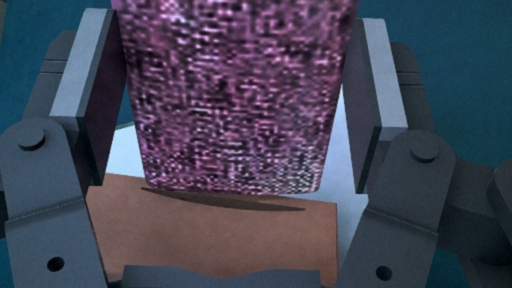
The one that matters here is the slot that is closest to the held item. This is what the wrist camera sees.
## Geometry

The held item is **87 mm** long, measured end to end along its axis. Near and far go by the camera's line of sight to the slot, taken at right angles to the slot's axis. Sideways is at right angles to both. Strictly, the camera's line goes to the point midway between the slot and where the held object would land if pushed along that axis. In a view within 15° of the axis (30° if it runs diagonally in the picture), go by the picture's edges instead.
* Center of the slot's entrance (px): [225, 202]
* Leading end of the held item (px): [232, 191]
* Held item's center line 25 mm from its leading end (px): [233, 145]
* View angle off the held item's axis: 34°
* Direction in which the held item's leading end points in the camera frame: [-0.04, 0.62, 0.78]
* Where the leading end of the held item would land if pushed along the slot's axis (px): [226, 203]
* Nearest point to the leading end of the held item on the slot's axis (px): [231, 191]
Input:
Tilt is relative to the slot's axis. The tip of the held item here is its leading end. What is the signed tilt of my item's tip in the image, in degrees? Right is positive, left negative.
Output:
15°
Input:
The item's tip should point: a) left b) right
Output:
a
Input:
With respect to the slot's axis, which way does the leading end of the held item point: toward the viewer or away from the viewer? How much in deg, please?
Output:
6° toward
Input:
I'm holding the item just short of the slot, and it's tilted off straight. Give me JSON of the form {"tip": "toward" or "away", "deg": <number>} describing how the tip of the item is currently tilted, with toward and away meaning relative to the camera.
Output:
{"tip": "toward", "deg": 6}
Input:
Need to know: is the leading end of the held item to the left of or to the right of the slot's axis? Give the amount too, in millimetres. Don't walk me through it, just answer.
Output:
1 mm right
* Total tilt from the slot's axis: 16°
